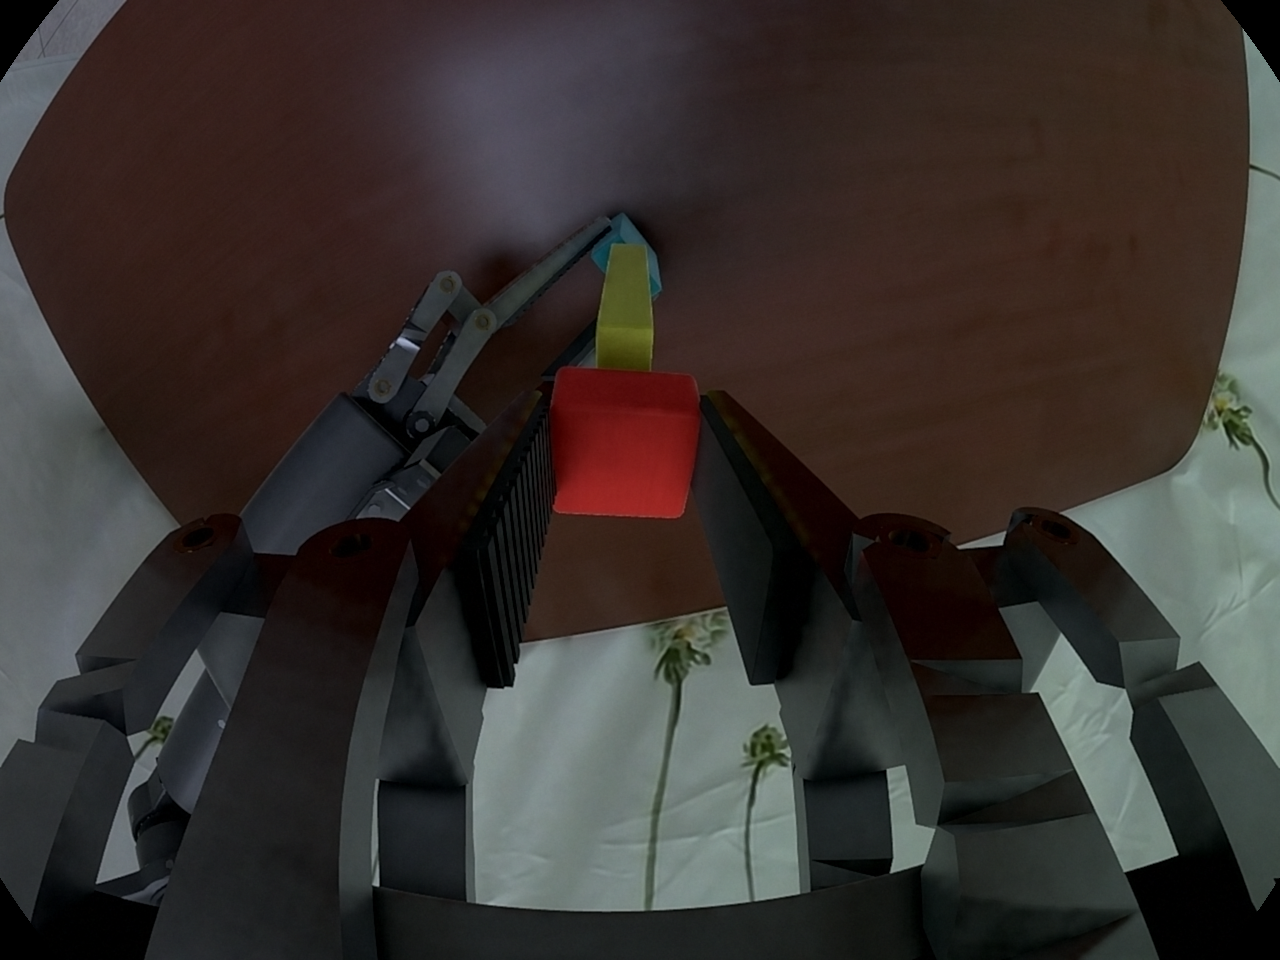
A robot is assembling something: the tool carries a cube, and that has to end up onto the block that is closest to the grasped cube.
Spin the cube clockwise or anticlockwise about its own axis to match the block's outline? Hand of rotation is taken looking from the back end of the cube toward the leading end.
anticlockwise

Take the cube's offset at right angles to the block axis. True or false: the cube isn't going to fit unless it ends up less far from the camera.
True

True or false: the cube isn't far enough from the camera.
False

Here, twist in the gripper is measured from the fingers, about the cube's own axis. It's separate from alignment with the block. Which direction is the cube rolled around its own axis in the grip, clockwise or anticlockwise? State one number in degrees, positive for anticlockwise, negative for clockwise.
-4

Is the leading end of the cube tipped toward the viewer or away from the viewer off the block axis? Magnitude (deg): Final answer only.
5° toward

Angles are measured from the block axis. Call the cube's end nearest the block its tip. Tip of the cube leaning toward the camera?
Yes

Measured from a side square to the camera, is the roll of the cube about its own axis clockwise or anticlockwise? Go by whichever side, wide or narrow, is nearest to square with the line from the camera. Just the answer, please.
clockwise
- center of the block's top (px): (622, 381)
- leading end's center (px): (621, 423)
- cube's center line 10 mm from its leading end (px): (622, 452)
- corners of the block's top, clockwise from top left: (595, 326), (654, 328), (646, 430), (594, 428)
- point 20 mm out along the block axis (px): (621, 425)
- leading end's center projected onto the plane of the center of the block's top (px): (622, 396)
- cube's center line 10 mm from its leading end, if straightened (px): (621, 449)
